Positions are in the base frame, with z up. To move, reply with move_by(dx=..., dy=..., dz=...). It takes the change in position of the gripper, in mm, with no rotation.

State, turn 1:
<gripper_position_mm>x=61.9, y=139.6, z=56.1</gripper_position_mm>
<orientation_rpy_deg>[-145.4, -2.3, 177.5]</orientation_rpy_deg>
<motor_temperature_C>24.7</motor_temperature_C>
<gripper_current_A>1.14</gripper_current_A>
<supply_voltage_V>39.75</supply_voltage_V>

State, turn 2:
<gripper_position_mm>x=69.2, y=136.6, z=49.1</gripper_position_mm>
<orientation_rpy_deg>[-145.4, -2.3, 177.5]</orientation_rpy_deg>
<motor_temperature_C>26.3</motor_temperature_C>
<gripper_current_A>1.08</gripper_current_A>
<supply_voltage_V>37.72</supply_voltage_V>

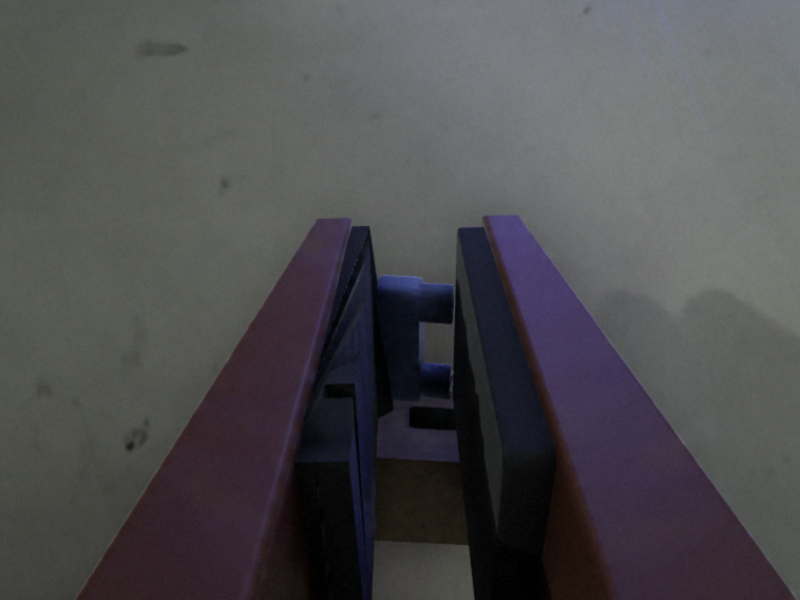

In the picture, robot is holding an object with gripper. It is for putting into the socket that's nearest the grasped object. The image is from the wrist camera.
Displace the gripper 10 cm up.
move_by(dx=0.0, dy=0.0, dz=100.0)

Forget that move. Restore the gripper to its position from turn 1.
move_by(dx=-7.3, dy=3.0, dz=7.0)
